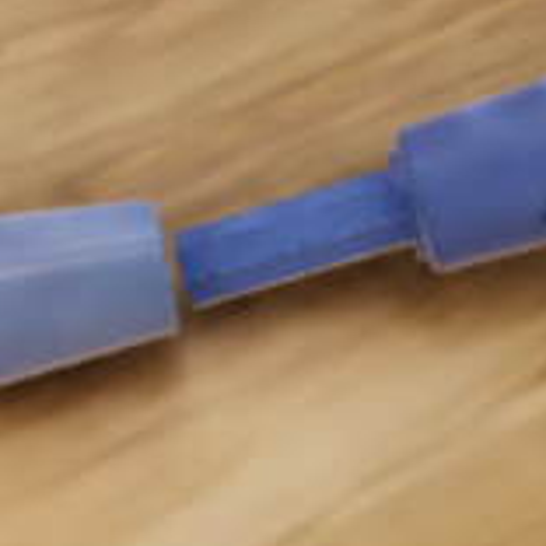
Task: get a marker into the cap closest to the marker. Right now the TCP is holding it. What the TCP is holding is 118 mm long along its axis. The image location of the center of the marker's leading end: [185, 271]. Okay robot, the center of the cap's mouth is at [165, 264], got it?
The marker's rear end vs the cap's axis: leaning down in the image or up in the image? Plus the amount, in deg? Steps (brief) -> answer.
Leading end at [185, 271]
30 mm back along its center line: [445, 191]
If it were straight, that would be at [445, 217]
The difference has a component of 24.3 px up in the image
At about 9.01 px/mm, that's 24.3 / 9.01 = 2.7 mm
Its rear end leans asin(2.7 / 30) = 5° that way, so its leading end points down in the image
So: up, 5°
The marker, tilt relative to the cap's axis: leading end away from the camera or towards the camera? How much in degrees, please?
away, 10°
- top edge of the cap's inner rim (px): [152, 204]
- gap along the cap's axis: 2.1 mm
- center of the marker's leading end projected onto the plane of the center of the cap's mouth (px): [166, 274]
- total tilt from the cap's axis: 12°
